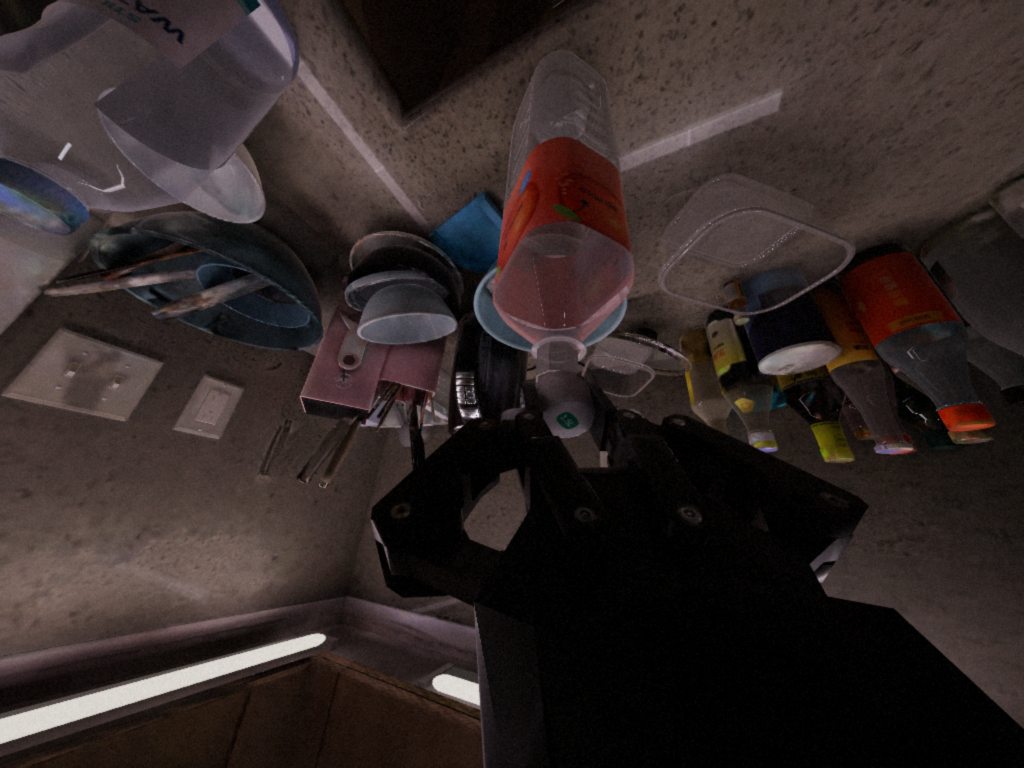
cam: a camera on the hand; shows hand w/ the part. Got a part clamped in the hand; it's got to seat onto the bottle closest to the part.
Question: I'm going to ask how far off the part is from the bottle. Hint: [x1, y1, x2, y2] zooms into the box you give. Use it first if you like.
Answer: [500, 330, 610, 440]
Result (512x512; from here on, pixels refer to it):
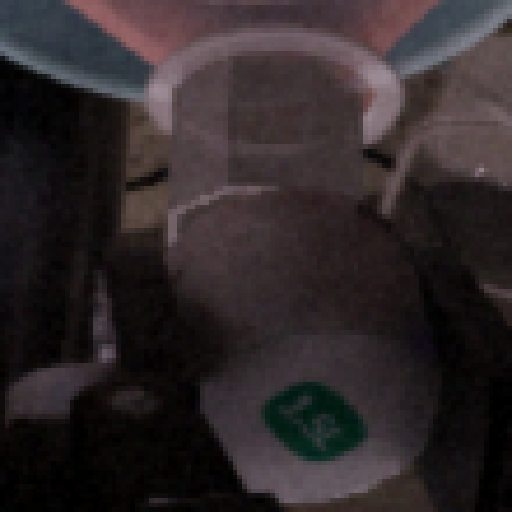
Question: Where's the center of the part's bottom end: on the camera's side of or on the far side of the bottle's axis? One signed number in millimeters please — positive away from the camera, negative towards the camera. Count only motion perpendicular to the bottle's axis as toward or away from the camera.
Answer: -0.5
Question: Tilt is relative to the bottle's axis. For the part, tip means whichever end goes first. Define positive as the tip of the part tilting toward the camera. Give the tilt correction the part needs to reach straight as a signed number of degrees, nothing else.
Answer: 23
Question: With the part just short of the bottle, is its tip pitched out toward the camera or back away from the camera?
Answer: Back away from the camera
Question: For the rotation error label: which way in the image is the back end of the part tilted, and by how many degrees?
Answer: Right, 9°
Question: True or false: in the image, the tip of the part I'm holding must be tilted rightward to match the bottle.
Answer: True
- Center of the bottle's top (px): [262, 234]
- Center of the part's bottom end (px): [281, 286]
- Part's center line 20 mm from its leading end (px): [311, 408]
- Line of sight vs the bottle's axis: 63°
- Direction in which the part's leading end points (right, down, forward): [-0.04, -0.65, 0.75]
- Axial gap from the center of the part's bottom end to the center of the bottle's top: 7.4 mm
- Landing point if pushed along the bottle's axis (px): [281, 232]
